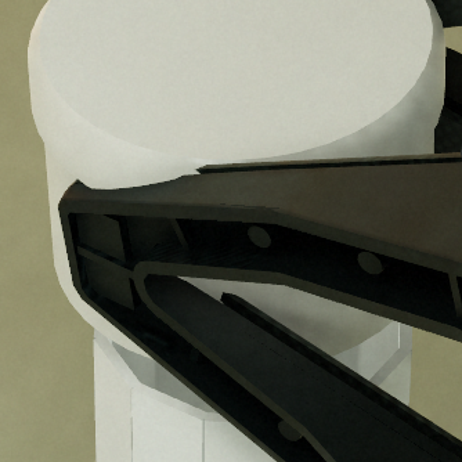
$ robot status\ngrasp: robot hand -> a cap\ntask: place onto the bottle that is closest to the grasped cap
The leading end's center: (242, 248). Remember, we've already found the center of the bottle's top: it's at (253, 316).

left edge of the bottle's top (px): (92, 314)
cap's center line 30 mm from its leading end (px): (235, 39)
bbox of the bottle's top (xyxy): [94, 217, 413, 423]
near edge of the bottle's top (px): (252, 425)
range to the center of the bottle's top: 42.1 cm
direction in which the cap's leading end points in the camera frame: [0.06, 0.74, 0.67]
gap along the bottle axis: 8.0 mm
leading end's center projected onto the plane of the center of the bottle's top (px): (241, 303)
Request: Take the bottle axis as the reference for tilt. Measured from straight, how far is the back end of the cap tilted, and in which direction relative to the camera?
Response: 2°, toward the camera
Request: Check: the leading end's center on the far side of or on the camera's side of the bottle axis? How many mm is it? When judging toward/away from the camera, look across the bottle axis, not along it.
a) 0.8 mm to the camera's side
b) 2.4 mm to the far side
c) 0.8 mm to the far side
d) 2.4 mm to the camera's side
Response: b
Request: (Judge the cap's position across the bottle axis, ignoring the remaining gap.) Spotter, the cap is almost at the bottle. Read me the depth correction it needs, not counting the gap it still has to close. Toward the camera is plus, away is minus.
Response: +2.4 mm
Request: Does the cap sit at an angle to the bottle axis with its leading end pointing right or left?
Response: right
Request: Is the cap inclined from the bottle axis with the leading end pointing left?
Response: no
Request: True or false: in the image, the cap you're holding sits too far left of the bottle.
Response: True
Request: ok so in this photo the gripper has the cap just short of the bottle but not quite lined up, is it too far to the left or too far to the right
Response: too far to the left
